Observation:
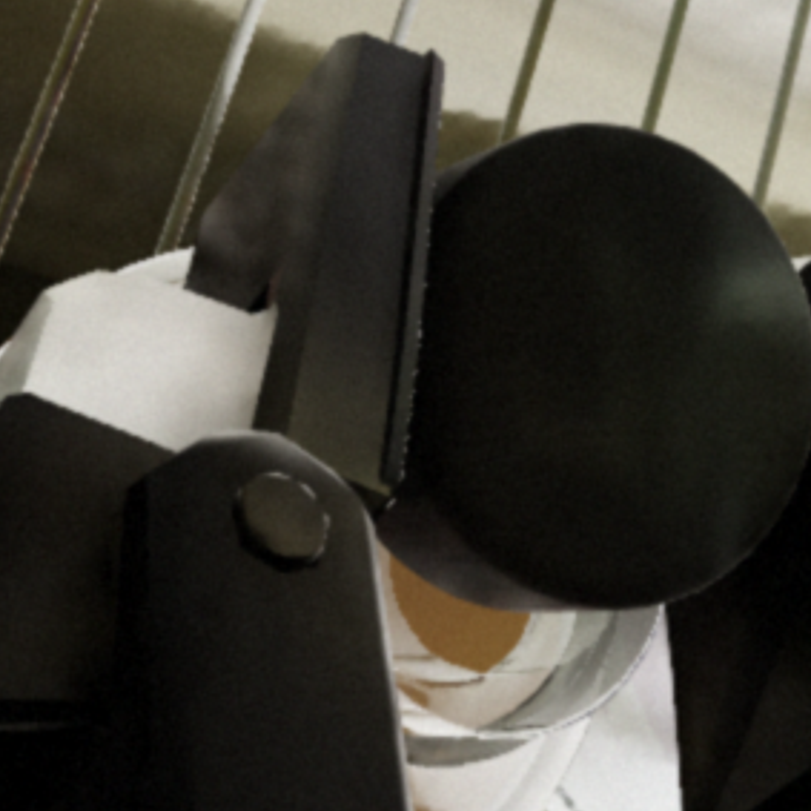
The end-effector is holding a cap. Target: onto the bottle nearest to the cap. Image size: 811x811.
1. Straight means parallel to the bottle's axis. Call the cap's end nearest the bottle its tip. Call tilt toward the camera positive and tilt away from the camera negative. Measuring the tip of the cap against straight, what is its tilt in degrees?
+3°

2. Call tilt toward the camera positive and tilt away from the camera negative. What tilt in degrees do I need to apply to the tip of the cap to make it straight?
-3°

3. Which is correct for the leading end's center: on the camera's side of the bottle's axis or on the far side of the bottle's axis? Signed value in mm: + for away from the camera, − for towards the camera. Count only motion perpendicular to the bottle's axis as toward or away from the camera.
-1.0

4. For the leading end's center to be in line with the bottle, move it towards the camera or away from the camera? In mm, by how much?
Away, 1.0 mm

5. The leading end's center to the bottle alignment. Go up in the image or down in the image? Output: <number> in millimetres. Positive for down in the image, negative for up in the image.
11.6

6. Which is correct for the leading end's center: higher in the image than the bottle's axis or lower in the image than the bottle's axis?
Higher

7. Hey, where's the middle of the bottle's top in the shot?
(520, 557)

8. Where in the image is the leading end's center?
(532, 378)

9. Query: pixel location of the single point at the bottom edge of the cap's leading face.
(572, 608)

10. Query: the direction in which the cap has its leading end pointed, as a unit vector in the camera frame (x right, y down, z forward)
[-0.50, 0.19, 0.85]

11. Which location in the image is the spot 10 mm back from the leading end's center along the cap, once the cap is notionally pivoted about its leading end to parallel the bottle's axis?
(597, 359)
